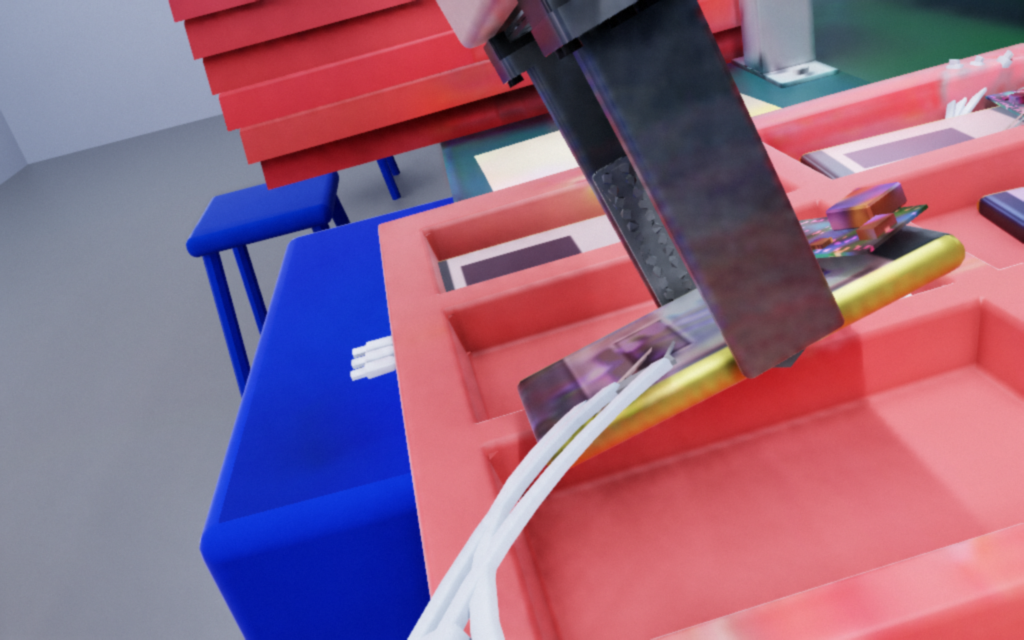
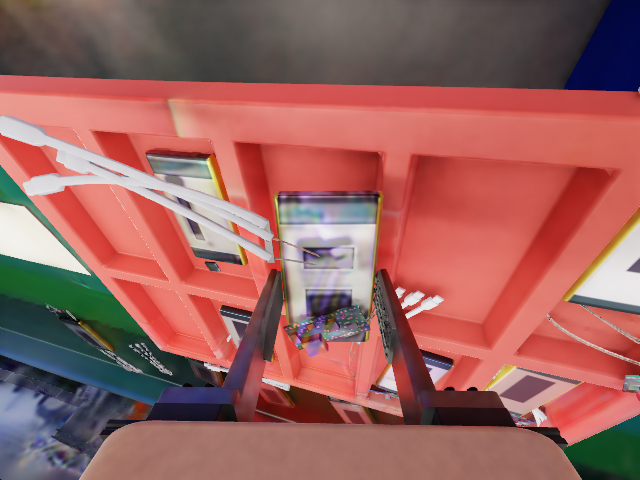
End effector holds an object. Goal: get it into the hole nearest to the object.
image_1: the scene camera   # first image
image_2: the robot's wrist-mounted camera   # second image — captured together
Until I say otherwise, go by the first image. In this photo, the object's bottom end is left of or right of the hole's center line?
left
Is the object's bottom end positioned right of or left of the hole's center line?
left
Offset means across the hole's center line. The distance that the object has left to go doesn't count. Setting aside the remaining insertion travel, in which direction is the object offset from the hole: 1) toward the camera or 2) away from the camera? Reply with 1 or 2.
2
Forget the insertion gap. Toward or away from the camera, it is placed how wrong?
Too far away from the camera
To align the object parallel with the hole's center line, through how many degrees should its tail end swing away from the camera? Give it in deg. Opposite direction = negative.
-9
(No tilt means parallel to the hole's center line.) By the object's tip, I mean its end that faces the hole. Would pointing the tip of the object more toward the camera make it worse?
Yes
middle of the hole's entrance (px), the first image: (807, 449)
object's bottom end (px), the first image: (722, 346)
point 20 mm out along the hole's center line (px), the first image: (802, 388)
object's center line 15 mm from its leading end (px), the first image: (701, 299)
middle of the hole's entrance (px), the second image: (313, 252)
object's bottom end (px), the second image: (328, 271)
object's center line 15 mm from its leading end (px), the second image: (328, 286)
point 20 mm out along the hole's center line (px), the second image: (305, 271)
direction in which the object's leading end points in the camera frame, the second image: [0.03, -0.52, 0.85]
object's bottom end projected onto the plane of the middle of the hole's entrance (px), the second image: (337, 243)
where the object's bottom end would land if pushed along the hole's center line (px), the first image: (732, 426)
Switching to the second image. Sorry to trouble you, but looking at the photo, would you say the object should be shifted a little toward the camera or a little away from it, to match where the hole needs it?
away
